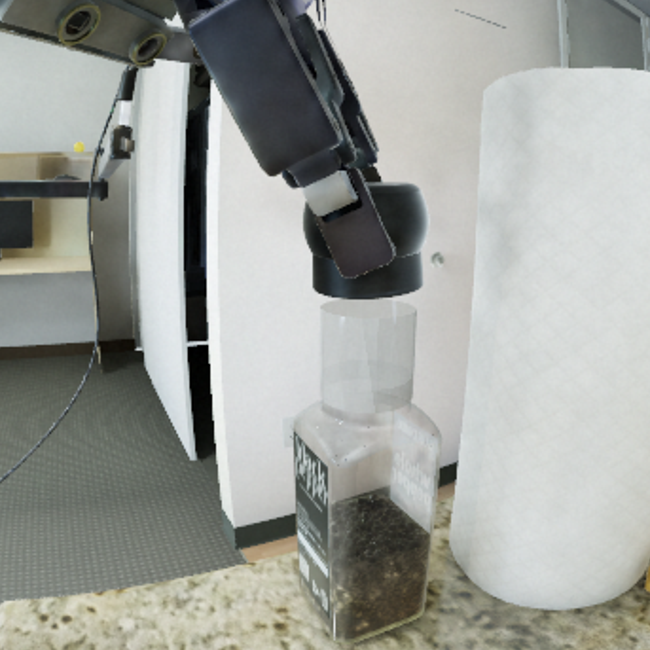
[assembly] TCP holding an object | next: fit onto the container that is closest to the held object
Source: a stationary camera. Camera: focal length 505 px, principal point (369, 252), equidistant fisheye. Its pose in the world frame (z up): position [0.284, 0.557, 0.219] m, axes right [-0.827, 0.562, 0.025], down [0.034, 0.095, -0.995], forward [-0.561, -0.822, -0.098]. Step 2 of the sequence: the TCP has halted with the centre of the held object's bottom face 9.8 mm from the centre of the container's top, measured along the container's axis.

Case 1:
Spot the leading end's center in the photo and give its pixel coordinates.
(368, 285)

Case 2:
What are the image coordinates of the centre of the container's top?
(368, 307)

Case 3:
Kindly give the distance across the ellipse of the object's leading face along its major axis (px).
111 px

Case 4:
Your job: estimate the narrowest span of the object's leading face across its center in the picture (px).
26 px

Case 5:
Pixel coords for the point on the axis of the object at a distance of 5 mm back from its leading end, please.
(367, 273)

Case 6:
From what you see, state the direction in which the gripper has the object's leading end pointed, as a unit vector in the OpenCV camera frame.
[0.04, 0.98, 0.17]

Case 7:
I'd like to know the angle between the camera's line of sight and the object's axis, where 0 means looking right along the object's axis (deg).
76 deg

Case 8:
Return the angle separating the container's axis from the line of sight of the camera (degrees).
78 deg

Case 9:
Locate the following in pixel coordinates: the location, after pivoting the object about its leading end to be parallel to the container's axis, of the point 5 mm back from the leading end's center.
(368, 273)

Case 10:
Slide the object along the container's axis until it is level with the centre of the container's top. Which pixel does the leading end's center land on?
(367, 307)

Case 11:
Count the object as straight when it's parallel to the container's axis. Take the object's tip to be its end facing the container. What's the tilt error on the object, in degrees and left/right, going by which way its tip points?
3° right

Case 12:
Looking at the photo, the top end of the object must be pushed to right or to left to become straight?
right

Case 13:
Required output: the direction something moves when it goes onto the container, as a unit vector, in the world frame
[0.00, 0.00, -1.00]

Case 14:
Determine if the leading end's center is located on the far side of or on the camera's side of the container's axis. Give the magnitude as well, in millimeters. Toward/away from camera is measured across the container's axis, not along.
Can't tell exactly from this view: somewhere between 13 mm to the camera's side and 4 mm to the far side. I'd look again from closer, or from another side.

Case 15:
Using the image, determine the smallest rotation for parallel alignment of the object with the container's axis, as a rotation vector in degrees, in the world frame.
[2, -5, 0]

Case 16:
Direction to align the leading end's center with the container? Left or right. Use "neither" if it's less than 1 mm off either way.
neither

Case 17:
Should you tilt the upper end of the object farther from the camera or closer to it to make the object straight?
farther

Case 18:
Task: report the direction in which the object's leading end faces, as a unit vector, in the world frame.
[-0.09, -0.03, -1.00]
